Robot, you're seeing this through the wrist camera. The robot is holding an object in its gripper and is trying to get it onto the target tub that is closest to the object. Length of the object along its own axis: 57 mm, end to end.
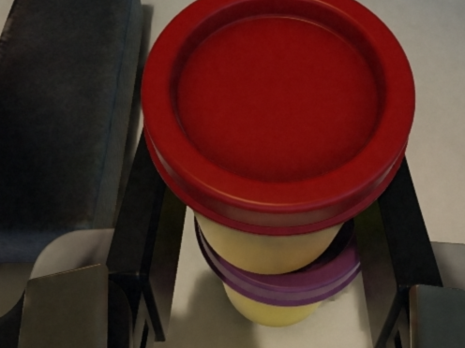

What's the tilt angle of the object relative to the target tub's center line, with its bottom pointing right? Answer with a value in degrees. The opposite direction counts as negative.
0
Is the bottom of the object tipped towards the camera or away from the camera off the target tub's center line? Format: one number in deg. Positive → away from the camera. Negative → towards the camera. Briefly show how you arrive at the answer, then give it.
If it were straight, the object would be seen about 26° from end-on
It's seen about 19° from end-on
Its rear end leans 26 - 19 = 7° towards the camera, so its bottom points away from the camera
Answer: 7
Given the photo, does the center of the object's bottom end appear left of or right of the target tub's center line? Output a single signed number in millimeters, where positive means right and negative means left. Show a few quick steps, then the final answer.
Bottom at x=268, y=201, target tub at x=286, y=199
Gap along the axis ≈ 4.0 mm
Pushed straight on, it lands at x=268, y=208
Its miss has a component of 17.2 px left
Scale that way ≈ 3.9 px/mm
Offset = 17.2 / 3.9 = 4.4 mm
Answer: -4.4
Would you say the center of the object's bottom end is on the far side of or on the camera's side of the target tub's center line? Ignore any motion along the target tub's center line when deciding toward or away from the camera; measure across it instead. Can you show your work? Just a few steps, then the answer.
Bottom at x=268, y=201, target tub at x=286, y=199
Gap along the axis ≈ 4.0 mm
Pushed straight on, it lands at x=268, y=208
Its miss has a component of 11.2 px towards the camera
Scale that way ≈ 3.53 px/mm
Offset = 11.2 / 3.53 = 3.2 mm
Answer: Camera's side
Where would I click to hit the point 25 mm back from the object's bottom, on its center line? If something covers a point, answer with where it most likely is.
x=271, y=161
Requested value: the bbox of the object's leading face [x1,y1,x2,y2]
[196, 136, 341, 275]
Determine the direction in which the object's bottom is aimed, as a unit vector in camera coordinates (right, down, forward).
[0.00, 0.49, 0.87]
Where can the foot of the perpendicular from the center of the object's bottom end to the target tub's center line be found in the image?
x=287, y=192
